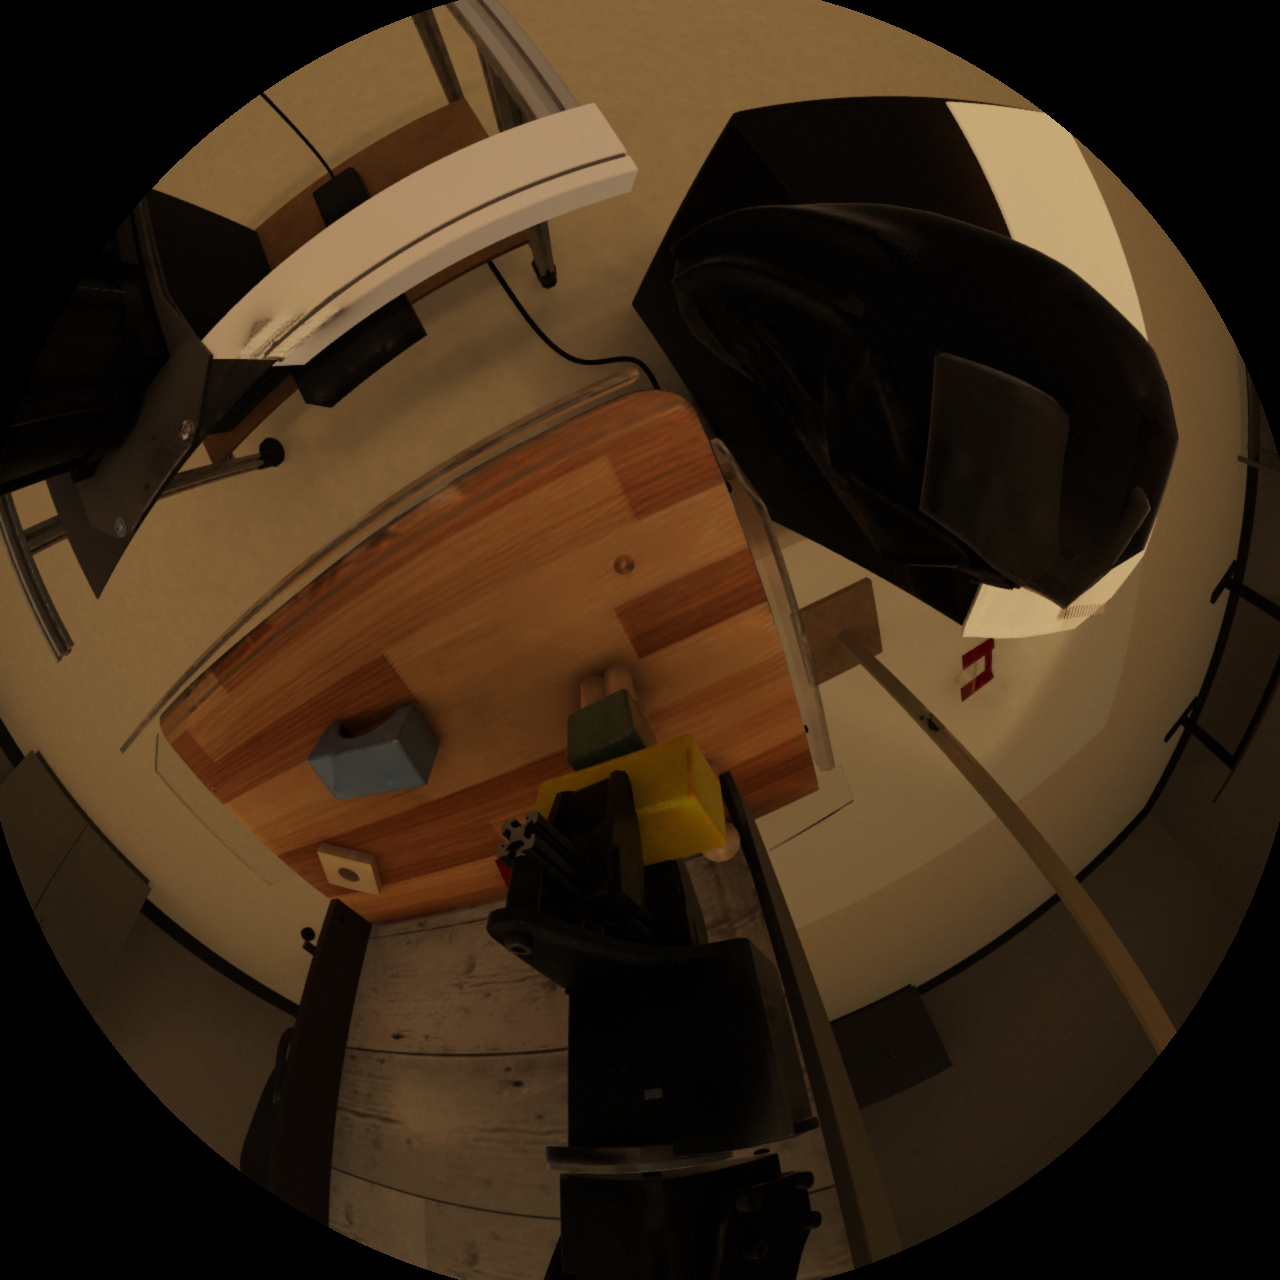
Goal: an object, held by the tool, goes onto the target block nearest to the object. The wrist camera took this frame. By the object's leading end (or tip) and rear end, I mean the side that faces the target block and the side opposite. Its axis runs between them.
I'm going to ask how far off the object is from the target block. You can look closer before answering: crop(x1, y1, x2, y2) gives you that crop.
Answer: crop(450, 640, 750, 940)
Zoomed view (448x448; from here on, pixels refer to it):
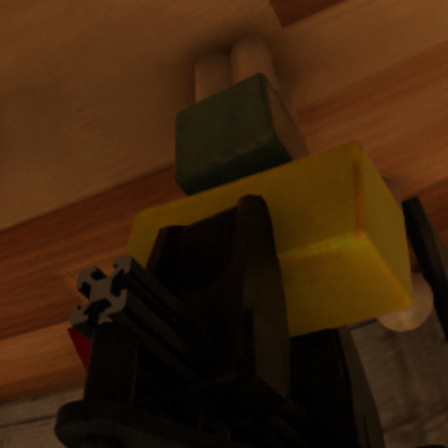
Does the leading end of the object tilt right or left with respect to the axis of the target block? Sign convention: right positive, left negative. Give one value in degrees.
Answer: 10
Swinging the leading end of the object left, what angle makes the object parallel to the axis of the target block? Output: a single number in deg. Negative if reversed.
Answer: 10
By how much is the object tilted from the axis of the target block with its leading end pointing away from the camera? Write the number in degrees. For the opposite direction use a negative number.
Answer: -2
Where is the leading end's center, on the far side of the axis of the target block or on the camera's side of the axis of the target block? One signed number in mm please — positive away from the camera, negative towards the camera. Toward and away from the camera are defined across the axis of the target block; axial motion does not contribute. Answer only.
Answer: 0
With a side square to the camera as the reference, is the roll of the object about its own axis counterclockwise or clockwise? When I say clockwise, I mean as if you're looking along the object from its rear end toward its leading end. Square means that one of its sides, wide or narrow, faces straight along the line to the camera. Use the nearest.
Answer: counterclockwise
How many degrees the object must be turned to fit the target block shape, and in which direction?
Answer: 2° clockwise
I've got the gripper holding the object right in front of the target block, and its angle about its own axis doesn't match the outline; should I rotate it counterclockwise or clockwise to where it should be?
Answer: Rotate it 2° clockwise.
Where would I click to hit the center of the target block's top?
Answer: (250, 195)
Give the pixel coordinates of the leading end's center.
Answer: (267, 214)
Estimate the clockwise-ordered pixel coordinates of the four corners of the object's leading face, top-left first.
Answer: (134, 209), (358, 134), (404, 213), (195, 275)
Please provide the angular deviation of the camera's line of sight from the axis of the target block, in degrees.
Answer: 43
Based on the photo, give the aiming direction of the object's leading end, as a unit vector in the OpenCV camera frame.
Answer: [0.04, -0.49, 0.87]
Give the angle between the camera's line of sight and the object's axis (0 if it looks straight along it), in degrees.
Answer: 48
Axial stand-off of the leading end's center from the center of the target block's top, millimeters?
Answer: 8 mm
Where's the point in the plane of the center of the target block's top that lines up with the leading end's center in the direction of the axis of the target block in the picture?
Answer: (264, 193)
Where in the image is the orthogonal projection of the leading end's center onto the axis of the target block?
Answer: (253, 216)
